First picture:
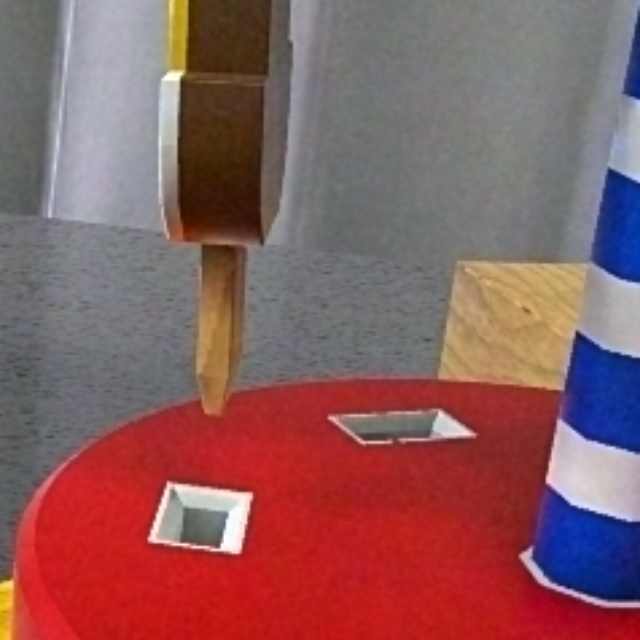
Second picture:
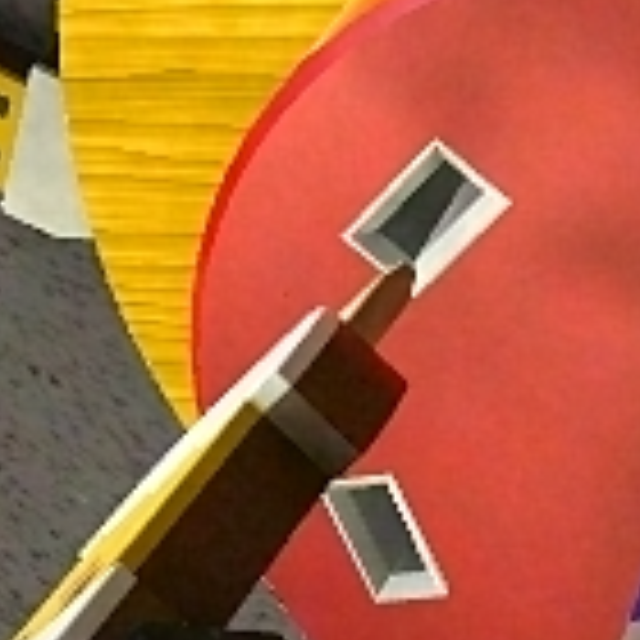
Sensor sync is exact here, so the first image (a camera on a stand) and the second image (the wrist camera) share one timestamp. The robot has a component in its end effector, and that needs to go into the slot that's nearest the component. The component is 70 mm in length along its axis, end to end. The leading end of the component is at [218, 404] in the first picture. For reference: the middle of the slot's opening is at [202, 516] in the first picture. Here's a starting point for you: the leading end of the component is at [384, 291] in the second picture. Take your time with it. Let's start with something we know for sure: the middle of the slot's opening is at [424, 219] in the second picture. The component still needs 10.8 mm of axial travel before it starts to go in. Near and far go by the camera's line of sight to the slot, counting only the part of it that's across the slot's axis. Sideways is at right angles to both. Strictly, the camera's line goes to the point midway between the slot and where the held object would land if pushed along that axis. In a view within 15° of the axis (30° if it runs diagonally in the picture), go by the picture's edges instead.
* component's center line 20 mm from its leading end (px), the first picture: [227, 178]
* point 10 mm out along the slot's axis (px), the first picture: [214, 412]
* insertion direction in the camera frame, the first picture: [-0.10, 0.92, 0.37]
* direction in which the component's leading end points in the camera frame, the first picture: [-0.03, 0.94, 0.35]
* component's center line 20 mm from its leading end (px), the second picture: [276, 428]
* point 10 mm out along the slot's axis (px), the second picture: [383, 285]
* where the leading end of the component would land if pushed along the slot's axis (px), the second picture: [428, 220]
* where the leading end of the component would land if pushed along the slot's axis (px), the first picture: [205, 516]
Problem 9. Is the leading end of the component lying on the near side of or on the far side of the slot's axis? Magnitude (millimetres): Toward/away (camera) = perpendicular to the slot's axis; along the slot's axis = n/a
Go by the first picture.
0.2 mm to the far side
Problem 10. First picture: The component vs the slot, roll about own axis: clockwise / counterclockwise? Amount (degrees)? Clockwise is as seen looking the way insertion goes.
2° clockwise
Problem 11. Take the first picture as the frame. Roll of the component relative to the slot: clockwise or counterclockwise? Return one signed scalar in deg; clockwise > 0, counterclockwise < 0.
2
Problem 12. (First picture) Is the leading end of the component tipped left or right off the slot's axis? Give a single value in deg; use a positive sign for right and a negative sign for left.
4
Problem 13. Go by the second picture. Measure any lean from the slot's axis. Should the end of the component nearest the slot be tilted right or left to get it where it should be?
left
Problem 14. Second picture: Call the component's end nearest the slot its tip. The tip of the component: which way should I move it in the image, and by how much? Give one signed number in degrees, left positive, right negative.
4°
